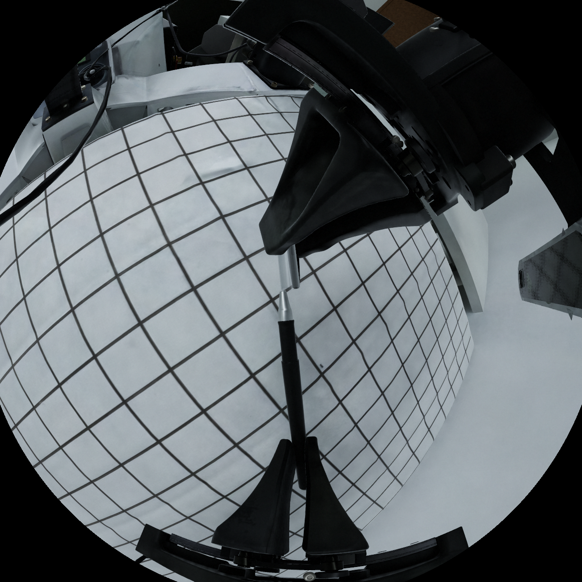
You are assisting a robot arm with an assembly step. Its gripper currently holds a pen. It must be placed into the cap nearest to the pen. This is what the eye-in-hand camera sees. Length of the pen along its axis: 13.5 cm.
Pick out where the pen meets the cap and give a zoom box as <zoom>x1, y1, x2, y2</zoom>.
<zoom>230, 260, 330, 360</zoom>
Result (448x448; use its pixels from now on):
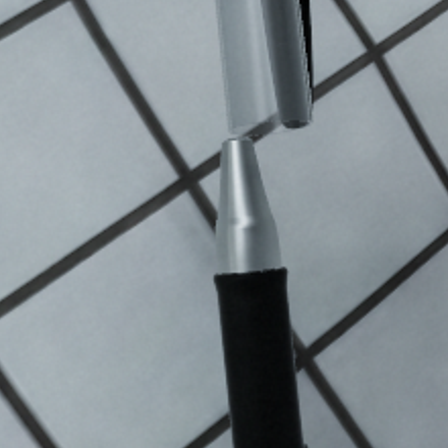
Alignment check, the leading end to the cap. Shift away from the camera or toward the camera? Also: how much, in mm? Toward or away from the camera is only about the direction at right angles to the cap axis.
2.3 mm toward
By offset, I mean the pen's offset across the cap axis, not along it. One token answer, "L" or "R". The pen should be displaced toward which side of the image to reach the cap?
R
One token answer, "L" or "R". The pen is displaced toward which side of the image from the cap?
L
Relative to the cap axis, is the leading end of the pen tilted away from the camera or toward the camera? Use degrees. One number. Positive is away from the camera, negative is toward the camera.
-4
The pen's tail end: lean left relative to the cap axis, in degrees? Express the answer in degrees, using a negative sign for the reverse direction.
0
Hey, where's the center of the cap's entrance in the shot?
(270, 127)
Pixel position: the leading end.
(236, 138)
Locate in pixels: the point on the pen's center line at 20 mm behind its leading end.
(254, 311)
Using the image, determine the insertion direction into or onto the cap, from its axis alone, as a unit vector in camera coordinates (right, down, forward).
[-0.11, -0.98, 0.13]
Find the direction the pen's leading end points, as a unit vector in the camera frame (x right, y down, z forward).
[-0.10, -0.99, 0.06]
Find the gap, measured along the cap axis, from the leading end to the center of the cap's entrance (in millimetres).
0.5
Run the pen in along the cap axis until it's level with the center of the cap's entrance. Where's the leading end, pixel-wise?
(236, 134)
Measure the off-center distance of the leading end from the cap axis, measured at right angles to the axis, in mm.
4.6
